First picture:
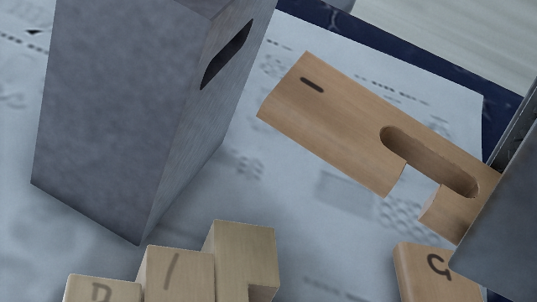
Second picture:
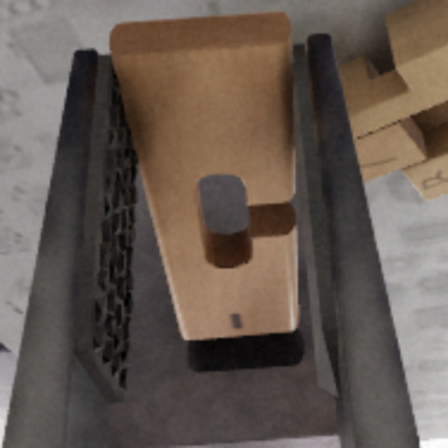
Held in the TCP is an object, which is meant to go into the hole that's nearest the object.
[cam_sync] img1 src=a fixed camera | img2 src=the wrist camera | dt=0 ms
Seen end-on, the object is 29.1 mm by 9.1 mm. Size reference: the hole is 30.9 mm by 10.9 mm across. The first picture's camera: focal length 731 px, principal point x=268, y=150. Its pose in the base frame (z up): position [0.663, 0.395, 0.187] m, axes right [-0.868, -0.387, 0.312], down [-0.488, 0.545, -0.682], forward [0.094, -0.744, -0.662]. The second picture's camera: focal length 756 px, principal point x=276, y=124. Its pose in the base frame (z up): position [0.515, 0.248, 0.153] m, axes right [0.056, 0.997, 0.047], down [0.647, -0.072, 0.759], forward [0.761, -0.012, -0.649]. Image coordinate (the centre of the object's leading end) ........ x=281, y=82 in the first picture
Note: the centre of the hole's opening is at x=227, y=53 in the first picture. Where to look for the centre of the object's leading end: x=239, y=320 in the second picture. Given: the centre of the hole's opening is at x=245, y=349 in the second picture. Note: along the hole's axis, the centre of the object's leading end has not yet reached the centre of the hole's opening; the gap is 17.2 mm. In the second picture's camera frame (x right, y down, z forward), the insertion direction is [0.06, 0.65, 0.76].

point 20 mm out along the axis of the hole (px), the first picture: x=290, y=87
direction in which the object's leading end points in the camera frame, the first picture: [-0.84, -0.54, 0.07]
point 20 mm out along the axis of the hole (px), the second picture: x=238, y=314
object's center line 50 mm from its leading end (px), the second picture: x=221, y=191
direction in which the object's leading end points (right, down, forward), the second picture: [0.03, 0.70, 0.72]
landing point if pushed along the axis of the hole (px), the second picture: x=245, y=349
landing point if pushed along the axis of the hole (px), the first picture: x=227, y=52
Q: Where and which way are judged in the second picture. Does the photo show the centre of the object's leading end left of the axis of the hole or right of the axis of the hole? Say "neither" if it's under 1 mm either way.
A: neither
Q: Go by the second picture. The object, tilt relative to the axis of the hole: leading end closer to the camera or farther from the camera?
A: closer
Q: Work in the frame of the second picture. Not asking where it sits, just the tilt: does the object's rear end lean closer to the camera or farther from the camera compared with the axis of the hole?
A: farther
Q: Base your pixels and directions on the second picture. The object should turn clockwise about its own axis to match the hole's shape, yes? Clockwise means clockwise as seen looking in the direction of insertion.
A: yes
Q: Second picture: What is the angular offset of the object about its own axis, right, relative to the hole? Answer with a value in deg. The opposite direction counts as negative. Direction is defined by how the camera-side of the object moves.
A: 2
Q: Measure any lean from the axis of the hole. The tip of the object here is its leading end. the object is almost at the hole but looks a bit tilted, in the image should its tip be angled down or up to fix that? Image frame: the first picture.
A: its tip should be angled down.
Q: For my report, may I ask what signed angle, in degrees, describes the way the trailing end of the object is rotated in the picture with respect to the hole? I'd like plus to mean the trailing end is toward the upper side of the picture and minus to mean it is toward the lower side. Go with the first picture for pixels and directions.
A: -4°
